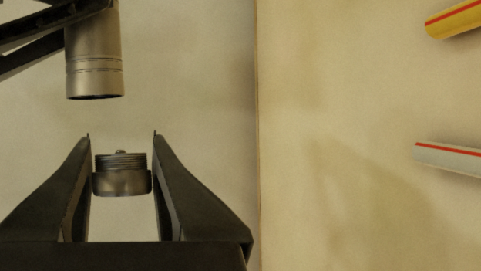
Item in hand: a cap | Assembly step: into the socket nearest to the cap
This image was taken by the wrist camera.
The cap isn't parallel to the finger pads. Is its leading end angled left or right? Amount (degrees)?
left, 1 degree
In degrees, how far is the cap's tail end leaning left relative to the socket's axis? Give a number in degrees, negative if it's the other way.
1
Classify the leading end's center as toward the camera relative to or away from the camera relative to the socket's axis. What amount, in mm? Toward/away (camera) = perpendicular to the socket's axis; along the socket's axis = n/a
Unclear from this view: probably between 4.0 mm toward and 19.0 mm away. I'd look again from closer, or from another side.
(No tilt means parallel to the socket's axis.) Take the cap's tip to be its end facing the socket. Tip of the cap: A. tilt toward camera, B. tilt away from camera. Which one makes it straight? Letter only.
A
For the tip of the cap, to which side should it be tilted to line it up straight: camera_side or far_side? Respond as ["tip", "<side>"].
["tip", "camera_side"]
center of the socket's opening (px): (95, 97)
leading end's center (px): (120, 149)
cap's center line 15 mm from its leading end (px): (122, 183)
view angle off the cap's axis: 89 degrees
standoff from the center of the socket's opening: 23.9 mm
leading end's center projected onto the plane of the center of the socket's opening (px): (117, 96)
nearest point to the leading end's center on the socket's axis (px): (98, 151)
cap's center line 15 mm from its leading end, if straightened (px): (122, 183)
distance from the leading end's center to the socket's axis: 10.5 mm
